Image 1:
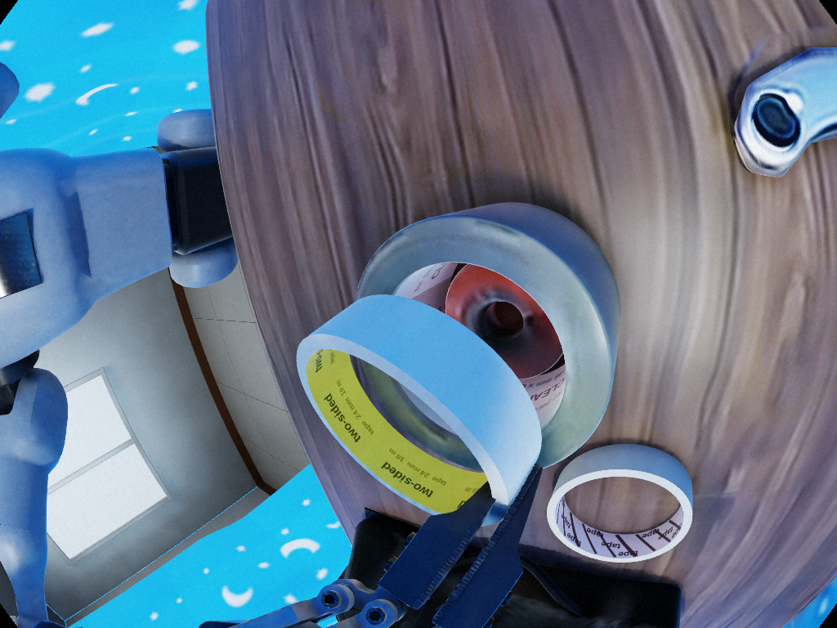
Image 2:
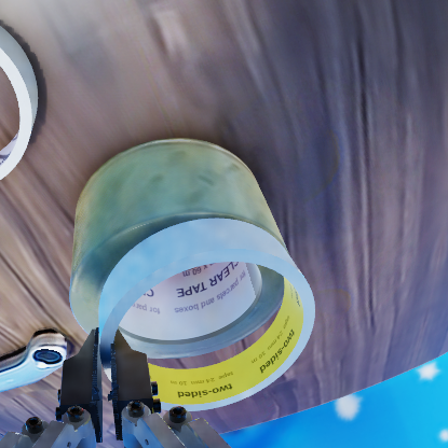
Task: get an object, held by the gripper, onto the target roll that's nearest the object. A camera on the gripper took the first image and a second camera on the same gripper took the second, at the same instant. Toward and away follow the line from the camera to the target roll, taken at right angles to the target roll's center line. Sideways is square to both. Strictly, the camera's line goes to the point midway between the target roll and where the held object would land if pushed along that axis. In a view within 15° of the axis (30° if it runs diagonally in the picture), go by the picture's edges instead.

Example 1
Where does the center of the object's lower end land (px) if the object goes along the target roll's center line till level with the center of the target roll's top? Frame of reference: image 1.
(445, 384)
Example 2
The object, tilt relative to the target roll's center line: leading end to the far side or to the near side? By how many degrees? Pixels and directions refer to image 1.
Near side, 13°
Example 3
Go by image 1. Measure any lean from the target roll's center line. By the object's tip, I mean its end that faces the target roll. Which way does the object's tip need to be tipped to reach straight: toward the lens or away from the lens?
Away from the lens, by 13°.
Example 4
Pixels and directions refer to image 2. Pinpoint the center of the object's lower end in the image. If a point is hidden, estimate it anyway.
(200, 308)
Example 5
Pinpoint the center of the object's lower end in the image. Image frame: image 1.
(426, 402)
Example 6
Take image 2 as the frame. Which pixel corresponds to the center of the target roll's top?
(183, 301)
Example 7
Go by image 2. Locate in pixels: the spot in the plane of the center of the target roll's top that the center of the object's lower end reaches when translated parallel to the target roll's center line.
(196, 285)
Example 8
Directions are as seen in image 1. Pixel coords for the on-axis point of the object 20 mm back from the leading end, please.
(394, 437)
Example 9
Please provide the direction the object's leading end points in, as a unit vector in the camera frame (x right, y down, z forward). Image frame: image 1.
[0.59, -0.51, 0.62]
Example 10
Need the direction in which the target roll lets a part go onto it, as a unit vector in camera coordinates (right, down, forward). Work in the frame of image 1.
[0.54, -0.34, 0.77]
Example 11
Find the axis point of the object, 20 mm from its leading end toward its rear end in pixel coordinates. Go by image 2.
(210, 337)
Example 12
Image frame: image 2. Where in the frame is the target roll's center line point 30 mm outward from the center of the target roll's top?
(191, 351)
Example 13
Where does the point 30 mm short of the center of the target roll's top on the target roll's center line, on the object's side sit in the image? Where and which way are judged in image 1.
(421, 407)
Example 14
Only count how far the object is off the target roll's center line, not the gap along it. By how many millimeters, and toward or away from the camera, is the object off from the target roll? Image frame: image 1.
13.4 mm away from the camera.
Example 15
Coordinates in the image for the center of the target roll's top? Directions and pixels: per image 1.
(462, 366)
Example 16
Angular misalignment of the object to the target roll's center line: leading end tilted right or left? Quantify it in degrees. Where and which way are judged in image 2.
Left, 5°
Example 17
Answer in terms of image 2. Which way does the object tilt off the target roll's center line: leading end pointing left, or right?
Left
